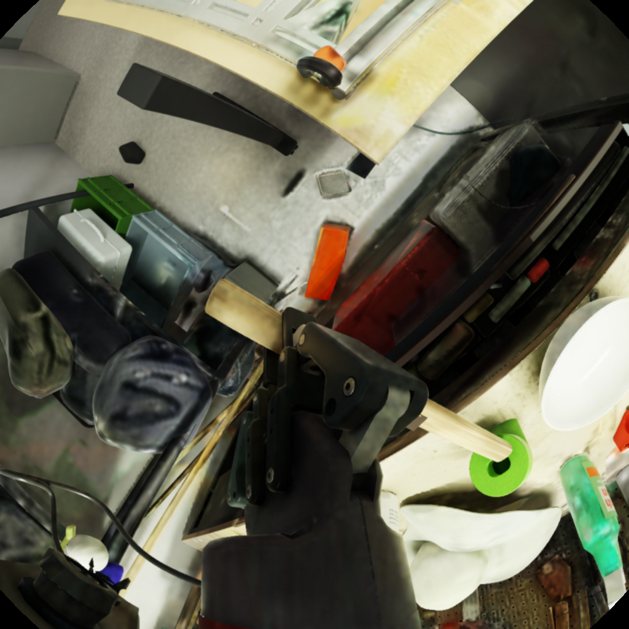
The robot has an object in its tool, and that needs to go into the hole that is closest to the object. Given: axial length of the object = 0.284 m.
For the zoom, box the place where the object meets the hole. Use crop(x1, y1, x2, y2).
crop(450, 400, 550, 500)
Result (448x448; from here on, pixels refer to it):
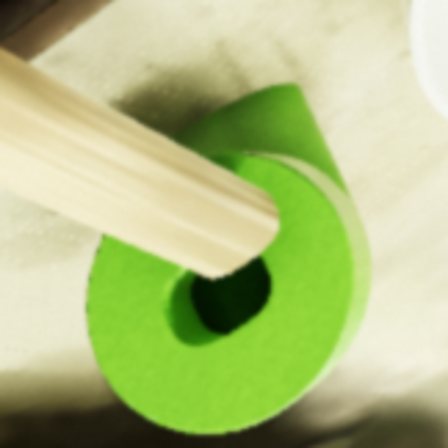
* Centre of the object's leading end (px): (236, 234)
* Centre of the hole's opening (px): (216, 294)
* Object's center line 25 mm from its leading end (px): (177, 206)
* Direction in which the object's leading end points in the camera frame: [0.85, 0.51, 0.15]
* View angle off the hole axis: 15°
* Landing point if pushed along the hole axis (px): (241, 233)
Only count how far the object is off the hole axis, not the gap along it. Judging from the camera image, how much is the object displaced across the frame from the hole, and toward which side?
8 mm toward the right
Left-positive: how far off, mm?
-8 mm
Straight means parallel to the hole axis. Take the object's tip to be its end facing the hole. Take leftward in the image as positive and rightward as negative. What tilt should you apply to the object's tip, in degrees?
14°
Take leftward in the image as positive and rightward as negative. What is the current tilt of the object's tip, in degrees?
-14°
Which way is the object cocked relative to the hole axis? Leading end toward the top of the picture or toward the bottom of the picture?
Down
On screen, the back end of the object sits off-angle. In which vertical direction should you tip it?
Down
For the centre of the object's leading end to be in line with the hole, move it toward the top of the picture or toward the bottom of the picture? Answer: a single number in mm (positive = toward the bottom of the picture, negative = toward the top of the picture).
+12
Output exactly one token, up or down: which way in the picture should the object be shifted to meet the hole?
down
